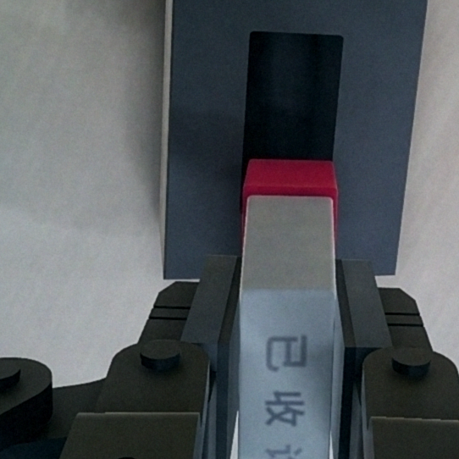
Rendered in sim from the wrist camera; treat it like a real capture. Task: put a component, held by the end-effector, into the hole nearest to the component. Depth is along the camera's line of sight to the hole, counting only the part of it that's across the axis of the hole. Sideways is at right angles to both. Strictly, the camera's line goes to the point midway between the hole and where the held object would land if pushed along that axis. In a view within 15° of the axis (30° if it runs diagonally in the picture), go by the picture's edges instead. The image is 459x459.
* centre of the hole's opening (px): [290, 126]
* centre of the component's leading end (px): [288, 245]
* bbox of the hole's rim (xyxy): [238, 30, 344, 214]
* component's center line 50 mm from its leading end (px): [286, 355]
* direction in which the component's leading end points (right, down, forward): [-0.05, -0.23, 0.97]

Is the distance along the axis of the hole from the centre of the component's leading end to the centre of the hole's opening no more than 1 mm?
no
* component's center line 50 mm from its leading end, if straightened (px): [341, 376]
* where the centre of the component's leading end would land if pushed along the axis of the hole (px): [283, 232]

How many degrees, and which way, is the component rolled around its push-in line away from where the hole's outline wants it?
2° counterclockwise.

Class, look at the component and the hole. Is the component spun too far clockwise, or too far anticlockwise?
anticlockwise

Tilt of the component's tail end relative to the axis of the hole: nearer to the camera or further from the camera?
nearer

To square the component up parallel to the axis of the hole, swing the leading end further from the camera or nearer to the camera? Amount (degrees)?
nearer, 9°

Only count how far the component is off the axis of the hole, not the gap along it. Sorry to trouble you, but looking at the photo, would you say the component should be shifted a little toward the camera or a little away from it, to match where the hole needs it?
toward

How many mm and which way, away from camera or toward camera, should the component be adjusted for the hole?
21 mm toward the camera.

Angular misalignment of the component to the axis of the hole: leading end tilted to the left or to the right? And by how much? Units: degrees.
right, 7°

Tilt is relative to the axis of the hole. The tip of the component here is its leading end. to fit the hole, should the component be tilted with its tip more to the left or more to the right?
left
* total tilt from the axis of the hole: 11°
